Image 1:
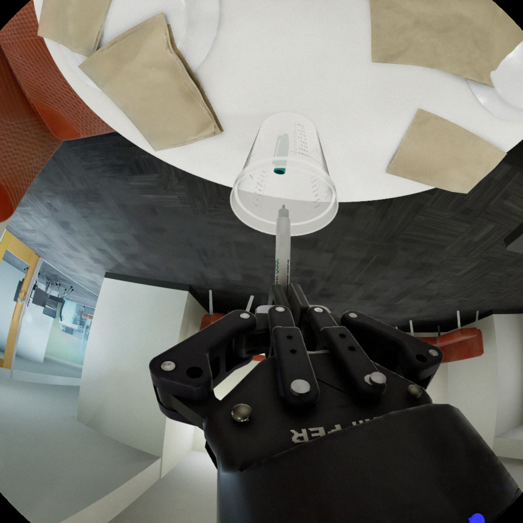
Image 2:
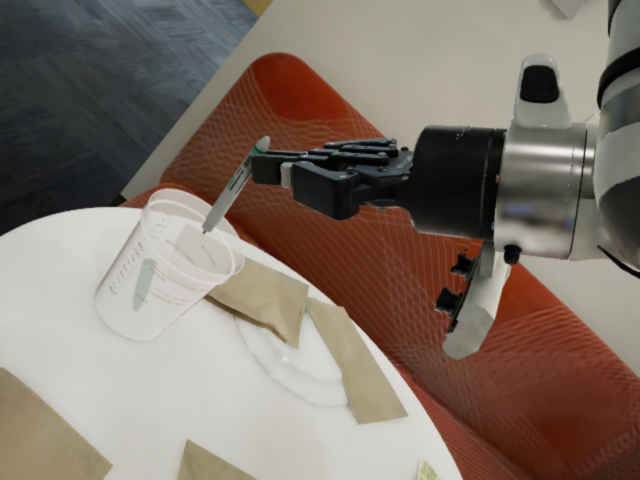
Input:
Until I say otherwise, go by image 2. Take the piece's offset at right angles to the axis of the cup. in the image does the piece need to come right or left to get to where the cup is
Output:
left
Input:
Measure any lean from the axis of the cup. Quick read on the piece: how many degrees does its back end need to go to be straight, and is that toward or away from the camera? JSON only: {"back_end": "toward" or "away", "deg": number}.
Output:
{"back_end": "away", "deg": 3}
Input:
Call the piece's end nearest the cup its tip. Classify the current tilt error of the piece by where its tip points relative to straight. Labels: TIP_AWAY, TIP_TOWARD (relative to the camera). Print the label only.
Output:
TIP_AWAY
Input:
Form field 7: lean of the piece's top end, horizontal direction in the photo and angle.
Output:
Left, 6°
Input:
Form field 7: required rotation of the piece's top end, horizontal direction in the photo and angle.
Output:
Right, 6°
